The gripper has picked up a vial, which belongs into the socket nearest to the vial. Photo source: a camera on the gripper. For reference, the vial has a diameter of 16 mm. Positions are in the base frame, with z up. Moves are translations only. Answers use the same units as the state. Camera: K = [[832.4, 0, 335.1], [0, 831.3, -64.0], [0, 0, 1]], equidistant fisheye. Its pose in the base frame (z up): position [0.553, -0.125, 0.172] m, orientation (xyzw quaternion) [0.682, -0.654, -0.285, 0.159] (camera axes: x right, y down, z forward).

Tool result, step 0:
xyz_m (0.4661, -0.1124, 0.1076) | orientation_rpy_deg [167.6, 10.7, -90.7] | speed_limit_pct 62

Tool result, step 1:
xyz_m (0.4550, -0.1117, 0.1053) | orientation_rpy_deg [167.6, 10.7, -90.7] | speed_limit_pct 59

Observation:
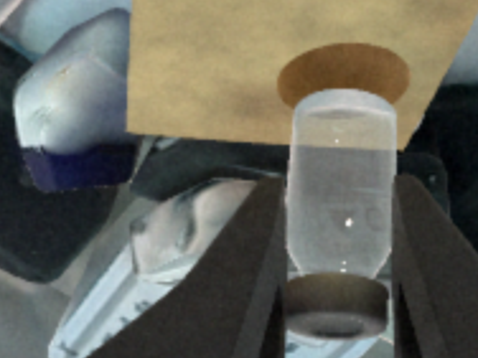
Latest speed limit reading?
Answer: 59%
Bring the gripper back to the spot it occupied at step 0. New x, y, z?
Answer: (0.4661, -0.1124, 0.1076)
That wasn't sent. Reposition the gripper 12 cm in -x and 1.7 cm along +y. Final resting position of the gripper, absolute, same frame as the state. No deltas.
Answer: (0.3350, -0.0947, 0.1053)
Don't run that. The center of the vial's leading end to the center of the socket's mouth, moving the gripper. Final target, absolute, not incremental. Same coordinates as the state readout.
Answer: (0.4561, -0.1104, 0.0991)
